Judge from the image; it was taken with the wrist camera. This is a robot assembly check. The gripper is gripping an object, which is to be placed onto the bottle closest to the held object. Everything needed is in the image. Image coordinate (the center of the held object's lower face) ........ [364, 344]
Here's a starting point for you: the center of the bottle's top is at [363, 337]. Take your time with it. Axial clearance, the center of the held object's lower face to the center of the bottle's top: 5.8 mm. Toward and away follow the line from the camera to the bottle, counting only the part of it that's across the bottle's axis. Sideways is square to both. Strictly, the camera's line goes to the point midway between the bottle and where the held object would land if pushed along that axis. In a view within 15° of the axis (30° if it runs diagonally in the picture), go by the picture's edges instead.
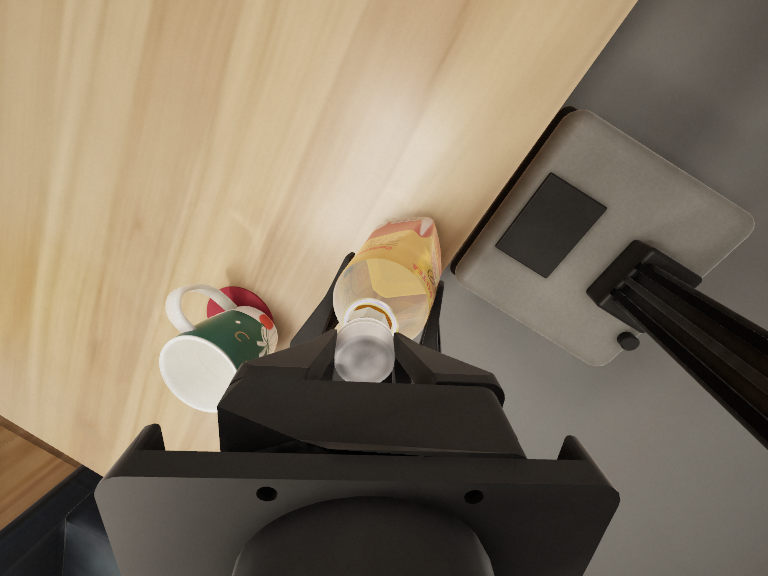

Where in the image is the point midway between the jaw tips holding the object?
[364, 342]

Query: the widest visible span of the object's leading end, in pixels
59 px

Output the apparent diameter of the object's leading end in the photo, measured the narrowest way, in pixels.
52 px

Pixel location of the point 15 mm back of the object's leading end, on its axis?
[364, 360]

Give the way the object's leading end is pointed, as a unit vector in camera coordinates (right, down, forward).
[-0.06, -0.36, 0.93]

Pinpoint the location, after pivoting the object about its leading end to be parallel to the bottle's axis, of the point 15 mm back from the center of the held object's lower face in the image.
[356, 360]

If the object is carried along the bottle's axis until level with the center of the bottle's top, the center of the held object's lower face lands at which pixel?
[367, 338]

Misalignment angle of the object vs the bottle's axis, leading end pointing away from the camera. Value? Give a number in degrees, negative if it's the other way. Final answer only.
6.6

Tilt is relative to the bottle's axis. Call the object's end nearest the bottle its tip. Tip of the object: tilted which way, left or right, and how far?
13.2° to the left

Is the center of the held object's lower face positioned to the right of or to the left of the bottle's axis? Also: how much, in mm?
Right, 2.1 mm

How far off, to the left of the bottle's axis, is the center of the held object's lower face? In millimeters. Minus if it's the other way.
-2.1
